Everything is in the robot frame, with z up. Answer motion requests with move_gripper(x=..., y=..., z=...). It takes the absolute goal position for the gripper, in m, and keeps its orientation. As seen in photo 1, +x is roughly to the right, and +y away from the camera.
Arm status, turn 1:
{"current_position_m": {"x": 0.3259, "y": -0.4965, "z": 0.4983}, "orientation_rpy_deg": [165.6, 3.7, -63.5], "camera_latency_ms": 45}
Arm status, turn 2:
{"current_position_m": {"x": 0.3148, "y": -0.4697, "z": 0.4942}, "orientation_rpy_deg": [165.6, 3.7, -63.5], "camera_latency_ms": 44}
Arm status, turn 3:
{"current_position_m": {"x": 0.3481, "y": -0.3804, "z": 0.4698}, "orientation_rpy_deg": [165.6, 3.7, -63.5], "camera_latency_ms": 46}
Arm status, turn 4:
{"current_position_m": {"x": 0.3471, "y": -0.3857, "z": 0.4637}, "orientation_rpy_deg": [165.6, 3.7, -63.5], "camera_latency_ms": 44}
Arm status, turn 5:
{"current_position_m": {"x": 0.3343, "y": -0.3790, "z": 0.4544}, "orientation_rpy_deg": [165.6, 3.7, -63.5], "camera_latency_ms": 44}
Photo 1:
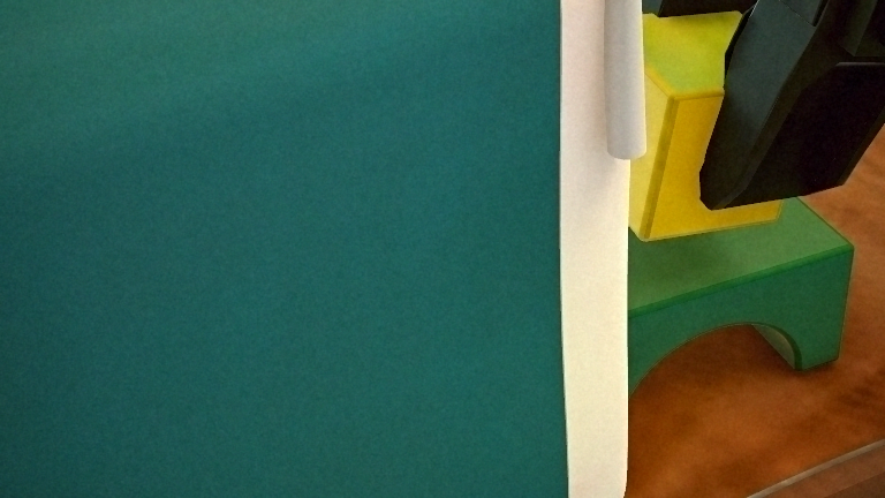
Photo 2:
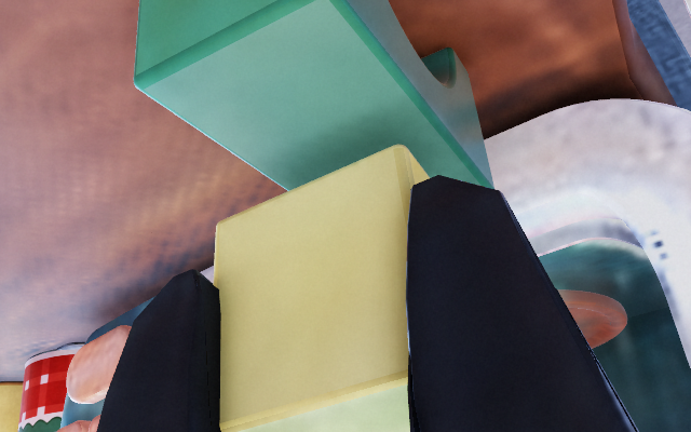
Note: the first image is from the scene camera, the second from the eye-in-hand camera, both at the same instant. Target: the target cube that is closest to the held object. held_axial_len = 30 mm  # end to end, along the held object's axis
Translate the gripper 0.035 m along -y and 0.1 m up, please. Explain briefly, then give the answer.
Now at {"x": 0.3343, "y": -0.3790, "z": 0.4544}
Move by {"x": 0.0000, "y": -0.0350, "z": 0.1000}
x: 0.3343 + 0.0000 = 0.3343
y: -0.3790 - 0.0350 = -0.4140
z: 0.4544 + 0.1000 = 0.5544
So: move_gripper(x=0.3343, y=-0.4140, z=0.5544)

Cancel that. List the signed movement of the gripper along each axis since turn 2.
{"x": 0.0195, "y": 0.0907, "z": -0.0398}

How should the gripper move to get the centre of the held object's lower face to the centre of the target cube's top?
move_gripper(x=0.3361, y=-0.3793, z=0.4413)
